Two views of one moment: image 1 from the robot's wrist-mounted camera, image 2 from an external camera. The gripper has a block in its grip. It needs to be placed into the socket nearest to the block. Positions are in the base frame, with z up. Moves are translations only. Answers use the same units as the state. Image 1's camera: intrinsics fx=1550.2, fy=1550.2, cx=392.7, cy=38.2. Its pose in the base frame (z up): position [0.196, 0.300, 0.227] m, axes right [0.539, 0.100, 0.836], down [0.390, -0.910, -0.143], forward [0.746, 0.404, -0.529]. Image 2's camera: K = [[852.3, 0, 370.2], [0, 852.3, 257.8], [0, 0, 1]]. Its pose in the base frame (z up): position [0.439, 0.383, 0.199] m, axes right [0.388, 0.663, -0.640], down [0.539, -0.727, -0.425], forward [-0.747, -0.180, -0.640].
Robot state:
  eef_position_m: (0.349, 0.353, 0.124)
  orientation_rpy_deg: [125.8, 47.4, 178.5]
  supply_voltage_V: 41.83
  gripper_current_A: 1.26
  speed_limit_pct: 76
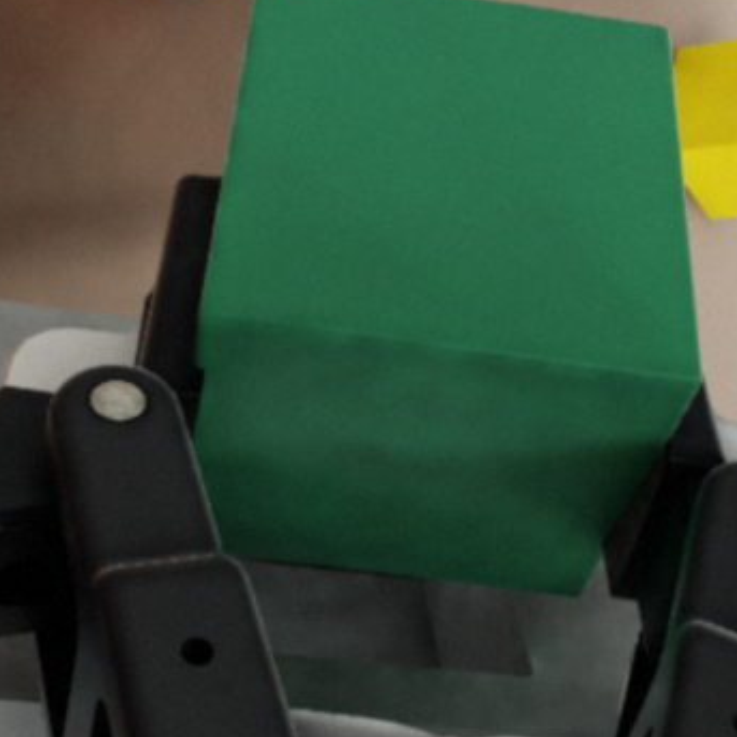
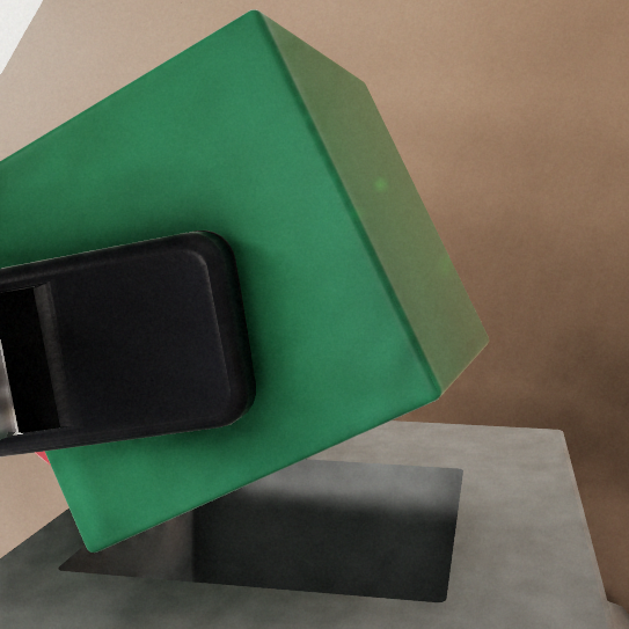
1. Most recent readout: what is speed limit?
76%
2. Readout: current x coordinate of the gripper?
0.349 m
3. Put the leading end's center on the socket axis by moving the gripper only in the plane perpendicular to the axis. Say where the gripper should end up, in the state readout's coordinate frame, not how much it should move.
(0.339, 0.349, 0.121)
